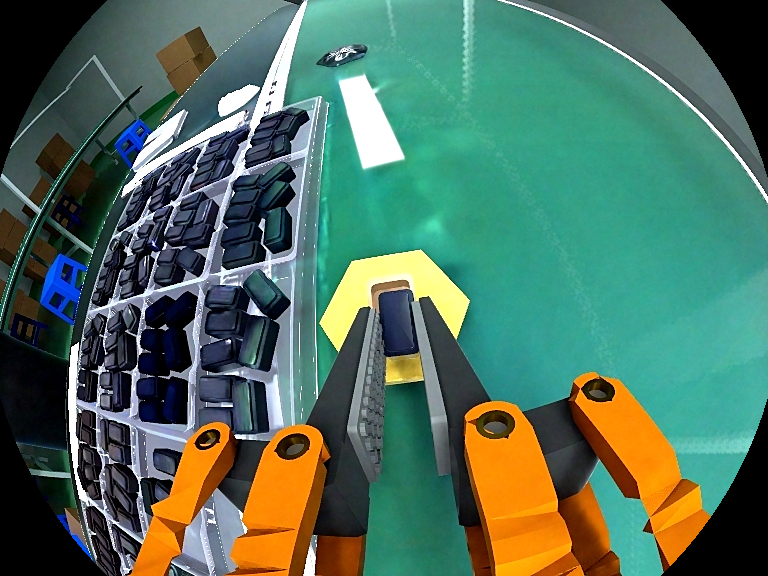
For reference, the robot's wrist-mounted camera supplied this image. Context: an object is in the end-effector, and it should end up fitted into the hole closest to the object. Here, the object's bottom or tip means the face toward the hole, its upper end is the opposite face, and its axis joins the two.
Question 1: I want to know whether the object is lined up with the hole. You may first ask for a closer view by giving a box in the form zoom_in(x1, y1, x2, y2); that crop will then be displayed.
zoom_in(320, 230, 510, 420)
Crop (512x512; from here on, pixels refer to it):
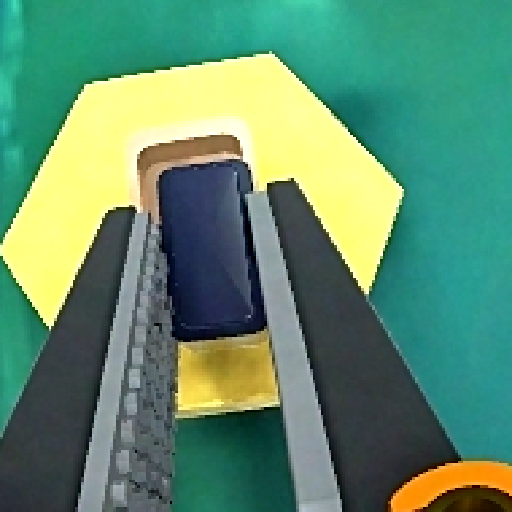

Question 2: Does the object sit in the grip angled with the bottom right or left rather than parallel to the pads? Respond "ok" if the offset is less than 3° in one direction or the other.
ok

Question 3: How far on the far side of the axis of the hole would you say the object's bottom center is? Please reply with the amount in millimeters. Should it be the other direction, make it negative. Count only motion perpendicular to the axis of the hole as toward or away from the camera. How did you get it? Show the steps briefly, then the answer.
Bottom at (218, 266), hole at (197, 221)
Gap along the axis ≈ 1.4 mm
Pushed straight in, it lands at (219, 269)
Its miss has a component of 51.7 px closer to the camera
Scale that way ≈ 5.8 px/mm
Offset = 51.7 / 5.8 = 8.9 mm
Final answer: -8.9

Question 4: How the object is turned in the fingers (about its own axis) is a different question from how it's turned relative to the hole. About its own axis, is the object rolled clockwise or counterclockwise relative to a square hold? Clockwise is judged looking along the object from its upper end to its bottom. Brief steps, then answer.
Across its bottom, its midline runs from (173, 272) to (263, 260)
Square in the fingers, that would run from (174, 274) to (263, 259)
So it's rolled about 2° clockwise
Final answer: Clockwise
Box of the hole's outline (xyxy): [135, 130, 265, 319]
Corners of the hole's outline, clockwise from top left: (135, 146), (238, 130), (265, 303), (152, 319)
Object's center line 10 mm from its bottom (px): (211, 248)
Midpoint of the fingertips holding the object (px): (212, 269)
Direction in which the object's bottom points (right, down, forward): [0.16, 0.40, 0.90]
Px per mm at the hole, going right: 6.0
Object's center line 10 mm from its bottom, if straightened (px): (212, 248)
